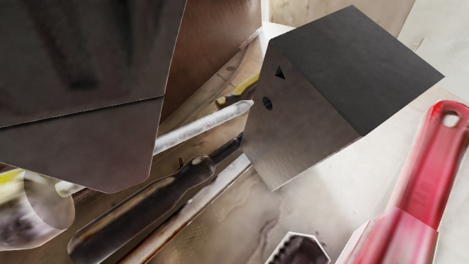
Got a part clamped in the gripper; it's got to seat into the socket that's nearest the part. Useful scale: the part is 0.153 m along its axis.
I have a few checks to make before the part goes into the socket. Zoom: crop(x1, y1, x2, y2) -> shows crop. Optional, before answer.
crop(180, 40, 290, 150)
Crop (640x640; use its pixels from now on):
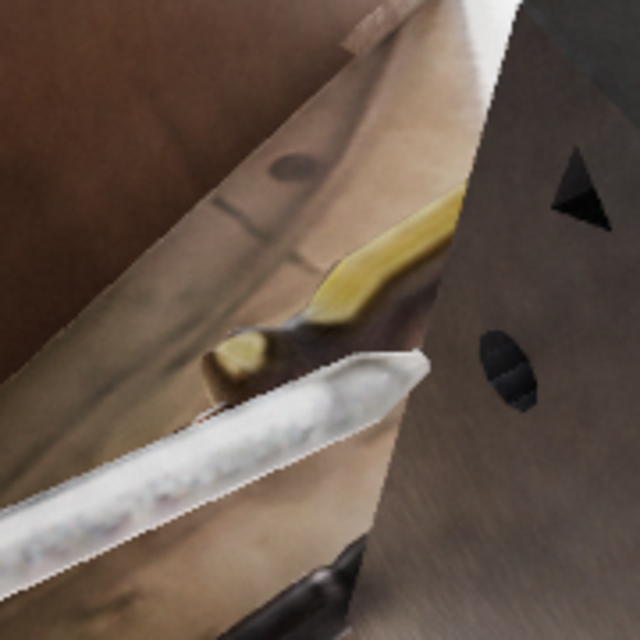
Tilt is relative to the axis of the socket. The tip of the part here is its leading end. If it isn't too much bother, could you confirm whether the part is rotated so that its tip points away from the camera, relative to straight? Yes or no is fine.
Yes
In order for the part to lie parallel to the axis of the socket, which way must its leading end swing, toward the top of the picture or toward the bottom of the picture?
Up
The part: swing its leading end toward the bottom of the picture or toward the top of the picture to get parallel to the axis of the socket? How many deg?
3 deg up
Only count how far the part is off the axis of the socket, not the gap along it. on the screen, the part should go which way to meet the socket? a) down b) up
a
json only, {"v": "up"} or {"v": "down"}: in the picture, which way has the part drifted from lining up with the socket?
{"v": "up"}
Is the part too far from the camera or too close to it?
Too close to the camera, by 3 mm.
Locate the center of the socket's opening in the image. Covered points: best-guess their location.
(507, 370)
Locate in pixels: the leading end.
(422, 363)
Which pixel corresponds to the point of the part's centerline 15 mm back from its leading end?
(223, 450)
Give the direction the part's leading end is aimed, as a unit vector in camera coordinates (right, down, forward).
[0.84, -0.41, 0.35]
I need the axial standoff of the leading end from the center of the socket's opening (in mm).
7
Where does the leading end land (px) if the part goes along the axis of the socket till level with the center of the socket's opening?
(508, 318)
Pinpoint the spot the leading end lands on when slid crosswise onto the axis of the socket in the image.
(425, 414)
